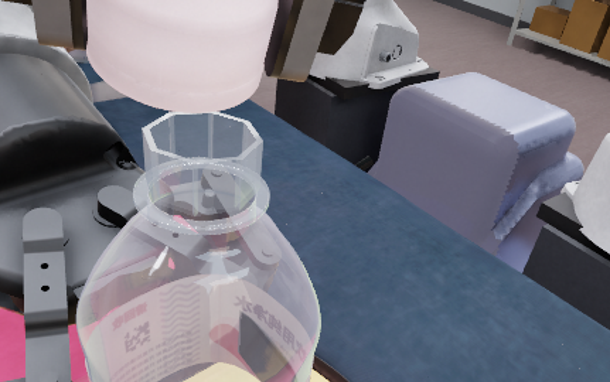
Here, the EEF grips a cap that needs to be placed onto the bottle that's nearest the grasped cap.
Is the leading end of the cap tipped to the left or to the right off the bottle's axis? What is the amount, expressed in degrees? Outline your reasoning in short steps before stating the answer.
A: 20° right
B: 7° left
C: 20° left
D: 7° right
Leading end at x=178, y=57
10 mm back along its center line: x=183, y=9
If it were straight, that would be at x=176, y=2
The difference has a component of 7.4 px to the right
At about 5.84 px/mm, that's 7.4 / 5.84 = 1.3 mm
Its top leans asin(1.3 / 10) = 7° that way, so its leading end points to the left
Final answer: B

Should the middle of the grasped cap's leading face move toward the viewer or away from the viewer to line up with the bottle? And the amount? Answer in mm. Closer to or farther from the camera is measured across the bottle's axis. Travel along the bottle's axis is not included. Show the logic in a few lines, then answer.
Leading end at x=178, y=57, bottle at x=203, y=134
Gap along the axis ≈ 19.9 mm
Pushed straight on, it lands at x=181, y=149
Its miss has a component of 15.9 px toward the viewer
Scale that way ≈ 2.14 px/mm
Offset = 15.9 / 2.14 = 7.4 mm
Final answer: 7.4 mm away

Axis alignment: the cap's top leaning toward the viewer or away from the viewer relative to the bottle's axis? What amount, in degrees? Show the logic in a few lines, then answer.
If it were straight, the cap would be seen about 71° from end-on
It's seen about 55° from end-on
Its top leans 71 - 55 = 16° toward the viewer, so its leading end points away from the viewer
Final answer: 16° toward

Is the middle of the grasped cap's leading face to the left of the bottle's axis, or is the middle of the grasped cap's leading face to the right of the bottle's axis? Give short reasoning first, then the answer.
Leading end at x=178, y=57, bottle at x=203, y=134
Gap along the axis ≈ 19.9 mm
Pushed straight on, it lands at x=181, y=149
Its miss has a component of 22.7 px to the left
Scale that way ≈ 4.73 px/mm
Offset = 22.7 / 4.73 = 4.8 mm
Final answer: Left

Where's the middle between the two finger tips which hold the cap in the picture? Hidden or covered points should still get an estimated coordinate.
x=183, y=4

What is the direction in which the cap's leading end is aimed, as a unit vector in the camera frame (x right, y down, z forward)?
[-0.30, 0.61, 0.73]

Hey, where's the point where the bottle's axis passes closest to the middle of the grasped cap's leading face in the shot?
x=202, y=45
